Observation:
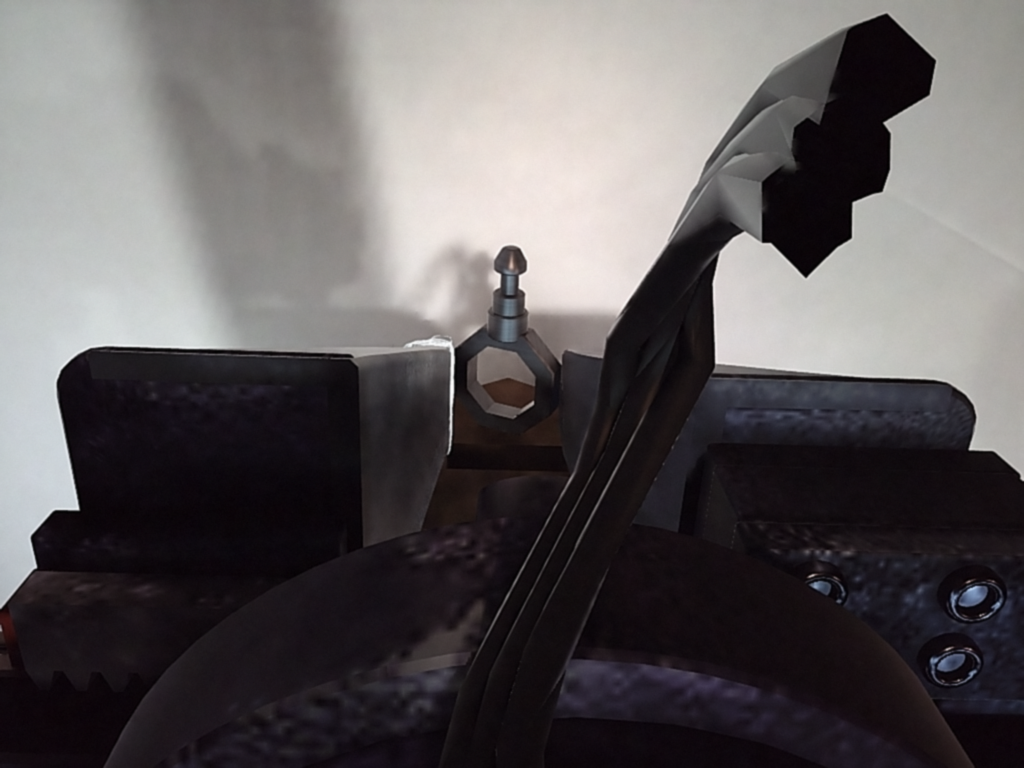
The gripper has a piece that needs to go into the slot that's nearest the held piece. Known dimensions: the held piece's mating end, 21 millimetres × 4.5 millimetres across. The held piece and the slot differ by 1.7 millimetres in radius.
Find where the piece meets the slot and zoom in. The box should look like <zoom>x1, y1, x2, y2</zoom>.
<zoom>290, 190, 630, 530</zoom>
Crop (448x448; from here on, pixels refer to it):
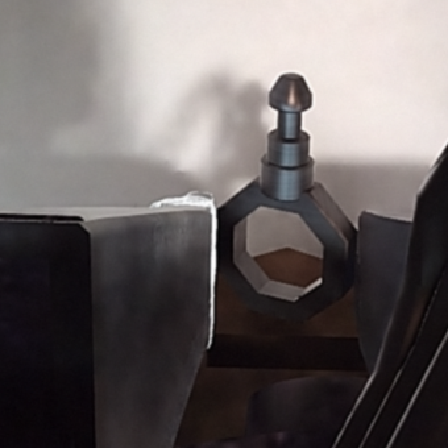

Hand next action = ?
Swing the piece's back end 6° toward the viewer, pivoting on its leading end. Turn it 24° anticlockwise, as seen from its back end. Move the piece 1.5 mm to the right and 7.2 mm toward the viewer. Then slide it straight in.

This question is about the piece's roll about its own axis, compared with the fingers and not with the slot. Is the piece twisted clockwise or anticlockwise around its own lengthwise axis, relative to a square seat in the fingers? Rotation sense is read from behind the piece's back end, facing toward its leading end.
clockwise

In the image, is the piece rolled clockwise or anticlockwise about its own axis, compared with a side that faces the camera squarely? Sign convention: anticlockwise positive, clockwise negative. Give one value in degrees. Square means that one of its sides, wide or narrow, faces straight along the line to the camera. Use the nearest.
-22
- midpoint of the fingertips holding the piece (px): [284, 231]
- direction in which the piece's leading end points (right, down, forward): [-0.05, 0.89, 0.45]
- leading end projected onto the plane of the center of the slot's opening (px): [280, 322]
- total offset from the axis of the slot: 7.4 mm
